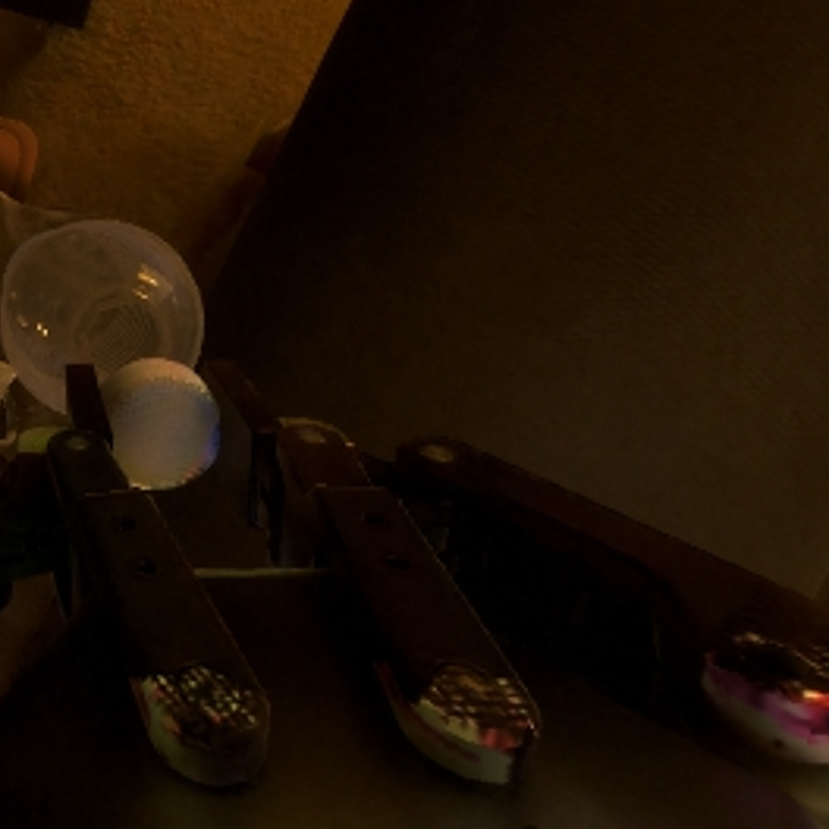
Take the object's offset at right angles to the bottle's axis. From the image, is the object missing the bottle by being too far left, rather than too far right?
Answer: No

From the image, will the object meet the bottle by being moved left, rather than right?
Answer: Yes

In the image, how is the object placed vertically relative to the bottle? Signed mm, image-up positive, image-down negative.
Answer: -15 mm

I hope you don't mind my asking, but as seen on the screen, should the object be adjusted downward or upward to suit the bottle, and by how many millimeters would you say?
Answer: Upward, 15 mm

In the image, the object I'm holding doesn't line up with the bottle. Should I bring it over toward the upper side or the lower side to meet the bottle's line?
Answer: upper

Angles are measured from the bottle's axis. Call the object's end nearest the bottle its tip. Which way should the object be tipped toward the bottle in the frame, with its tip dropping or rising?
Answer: dropping
